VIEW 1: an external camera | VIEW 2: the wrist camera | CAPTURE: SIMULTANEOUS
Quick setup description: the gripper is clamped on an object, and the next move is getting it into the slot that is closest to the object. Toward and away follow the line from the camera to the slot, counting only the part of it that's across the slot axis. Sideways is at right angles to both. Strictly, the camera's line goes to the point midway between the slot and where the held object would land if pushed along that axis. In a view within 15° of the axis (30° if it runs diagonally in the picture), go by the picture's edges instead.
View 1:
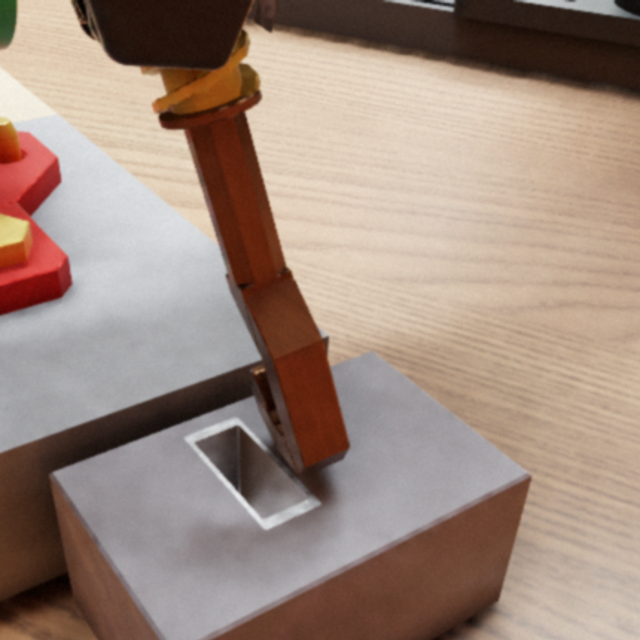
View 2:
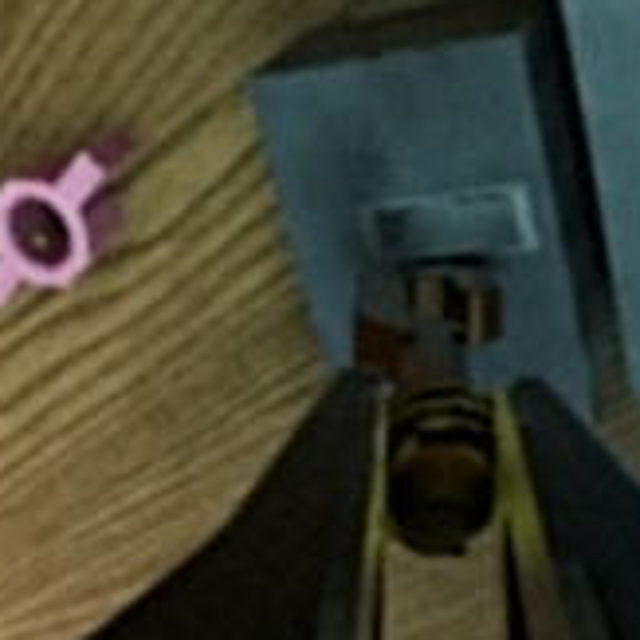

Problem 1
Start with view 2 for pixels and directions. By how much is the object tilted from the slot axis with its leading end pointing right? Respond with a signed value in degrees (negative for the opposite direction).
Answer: -7

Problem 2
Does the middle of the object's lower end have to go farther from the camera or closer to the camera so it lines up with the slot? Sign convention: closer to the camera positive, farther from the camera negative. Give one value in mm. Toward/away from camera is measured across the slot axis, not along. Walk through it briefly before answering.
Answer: View 2: leading end at (428, 290), slot at (446, 228)
View 1: leading end at (309, 453), slot at (249, 469)
Let g be the gap along the axis, d the offset away from view 2's camera, and s the offset to the right in view 2
s ≈ 1.4 mm
In view 2 it looks 9.9 mm out along the axis: 0.44 g + 0.9 d - 0.01 s = 9.9
In view 1 it looks 2.5 mm out along the axis: 0.74 g - 0.03 d + 0.67 s = 2.5
Solving: g = 2.5 mm, d = 9.8 mm
Answer: 9.8

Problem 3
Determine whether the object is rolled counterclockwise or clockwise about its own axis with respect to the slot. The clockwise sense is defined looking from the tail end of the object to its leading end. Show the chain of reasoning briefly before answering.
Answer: Across its leading end, its midline runs from (383, 291) to (474, 290)
Matched to the slot, that would run from (384, 299) to (473, 281)
So it's rolled about 11° clockwise
Answer: clockwise

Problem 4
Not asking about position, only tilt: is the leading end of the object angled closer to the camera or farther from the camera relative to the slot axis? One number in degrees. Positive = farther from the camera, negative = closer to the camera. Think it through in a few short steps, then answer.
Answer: Leading end at (428, 290)
50 mm back along its center line: (436, 414)
If it were straight, that would be at (341, 486)
The difference has a component of 92.7 px closer to the camera
At about 6.96 px/mm, that's 92.7 / 6.96 = 13.3 mm
Its tail end leans asin(13.3 / 50) = 15° that way, so its leading end points farther from the camera
Answer: 15

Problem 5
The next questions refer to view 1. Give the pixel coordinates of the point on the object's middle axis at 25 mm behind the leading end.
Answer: (271, 319)

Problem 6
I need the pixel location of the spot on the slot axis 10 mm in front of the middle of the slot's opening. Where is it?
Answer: (249, 422)

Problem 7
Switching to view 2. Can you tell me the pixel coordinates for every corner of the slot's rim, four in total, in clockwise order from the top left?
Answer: (371, 210), (511, 190), (523, 245), (385, 262)

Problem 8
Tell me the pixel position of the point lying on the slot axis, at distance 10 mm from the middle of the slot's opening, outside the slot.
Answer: (434, 256)

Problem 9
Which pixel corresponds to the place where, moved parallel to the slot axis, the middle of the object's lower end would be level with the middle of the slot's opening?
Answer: (431, 283)

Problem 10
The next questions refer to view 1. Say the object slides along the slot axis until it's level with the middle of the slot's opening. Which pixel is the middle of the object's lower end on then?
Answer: (309, 465)

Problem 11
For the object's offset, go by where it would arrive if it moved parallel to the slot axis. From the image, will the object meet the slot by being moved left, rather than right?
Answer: Yes

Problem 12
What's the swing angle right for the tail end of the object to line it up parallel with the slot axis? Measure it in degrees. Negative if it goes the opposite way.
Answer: 15

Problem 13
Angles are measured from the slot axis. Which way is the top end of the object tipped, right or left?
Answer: It's tipped left.
